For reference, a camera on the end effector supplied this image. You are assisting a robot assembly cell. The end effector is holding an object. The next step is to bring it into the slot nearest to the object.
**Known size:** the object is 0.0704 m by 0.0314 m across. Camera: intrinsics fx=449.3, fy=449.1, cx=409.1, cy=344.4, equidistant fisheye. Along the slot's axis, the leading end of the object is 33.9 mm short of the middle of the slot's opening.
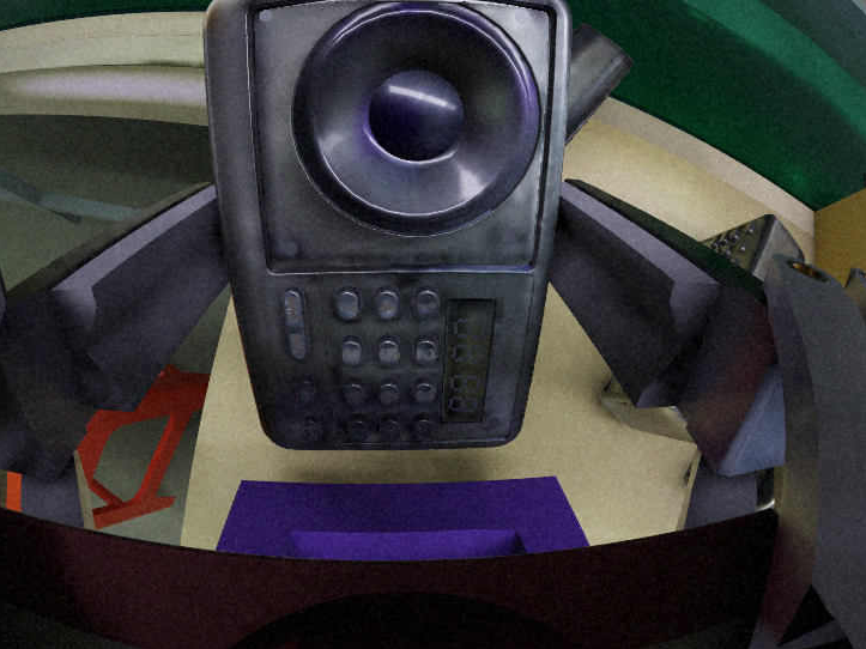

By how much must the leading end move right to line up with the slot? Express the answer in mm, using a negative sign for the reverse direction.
+4.8
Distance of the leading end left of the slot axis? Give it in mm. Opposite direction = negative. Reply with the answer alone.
+4.8
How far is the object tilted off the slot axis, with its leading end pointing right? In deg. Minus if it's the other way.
+1
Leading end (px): (391, 420)
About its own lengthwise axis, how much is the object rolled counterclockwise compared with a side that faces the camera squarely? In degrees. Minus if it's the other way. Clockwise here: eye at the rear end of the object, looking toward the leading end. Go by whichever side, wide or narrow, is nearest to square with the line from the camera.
-1
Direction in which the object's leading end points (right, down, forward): [0.00, 0.85, 0.52]
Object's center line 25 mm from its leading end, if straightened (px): (392, 339)
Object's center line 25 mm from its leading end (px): (389, 346)
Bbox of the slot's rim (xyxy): [268, 525, 546, 619]
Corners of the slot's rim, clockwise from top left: (286, 530), (518, 525), (546, 610), (268, 619)
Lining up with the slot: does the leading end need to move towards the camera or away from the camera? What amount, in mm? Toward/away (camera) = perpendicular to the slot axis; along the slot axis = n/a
Towards, 28.7 mm
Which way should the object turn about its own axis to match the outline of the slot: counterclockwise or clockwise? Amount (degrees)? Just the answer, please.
Counterclockwise, 1°
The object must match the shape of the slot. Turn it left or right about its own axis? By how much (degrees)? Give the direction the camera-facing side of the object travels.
Right, 1°
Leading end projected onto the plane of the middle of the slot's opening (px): (391, 506)
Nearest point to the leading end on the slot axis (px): (409, 485)
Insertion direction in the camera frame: [-0.02, 0.92, 0.38]
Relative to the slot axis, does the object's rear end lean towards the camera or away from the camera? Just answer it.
Towards
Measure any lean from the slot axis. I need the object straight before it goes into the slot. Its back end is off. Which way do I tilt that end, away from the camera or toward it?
Away from the camera.
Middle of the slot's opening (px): (406, 574)
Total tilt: 9°
